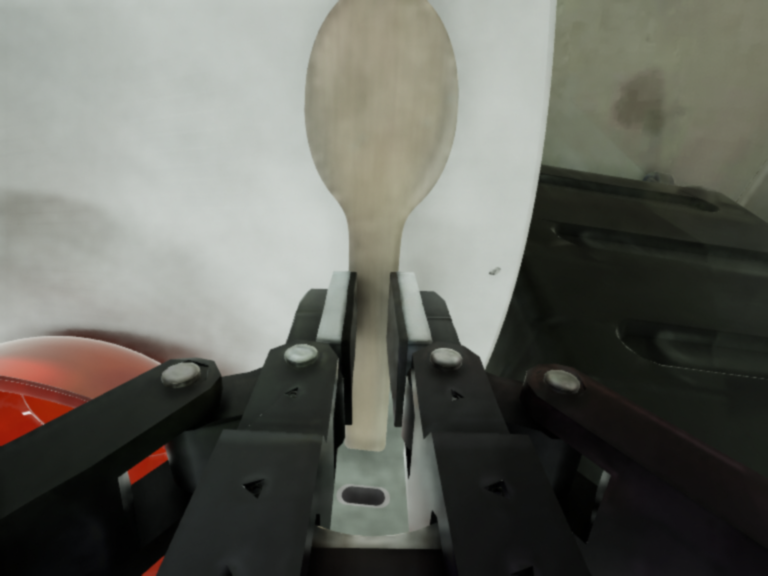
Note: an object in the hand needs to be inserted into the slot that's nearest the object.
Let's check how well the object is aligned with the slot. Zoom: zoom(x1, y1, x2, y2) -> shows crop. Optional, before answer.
zoom(250, 300, 470, 520)
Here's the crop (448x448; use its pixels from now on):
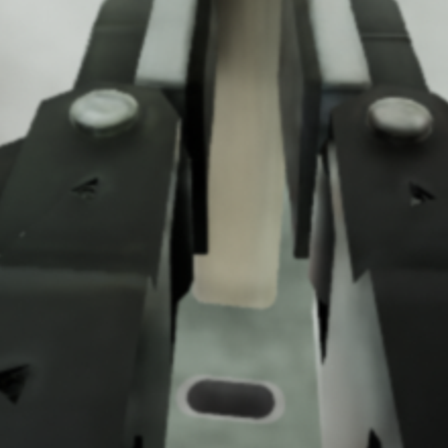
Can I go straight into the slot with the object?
No. Tilt the object's back end 5 degrees nearer to the camera, pivoting on its leading end. Move the object 9.6 mm nearer to the camera. Then slide it straight in.
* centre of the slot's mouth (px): [230, 398]
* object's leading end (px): [233, 298]
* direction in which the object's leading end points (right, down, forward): [-0.05, 0.87, 0.50]
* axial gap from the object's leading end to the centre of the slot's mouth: 14.0 mm
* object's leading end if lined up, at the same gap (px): [231, 351]
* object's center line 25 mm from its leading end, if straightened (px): [235, 198]
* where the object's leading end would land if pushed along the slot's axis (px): [233, 345]
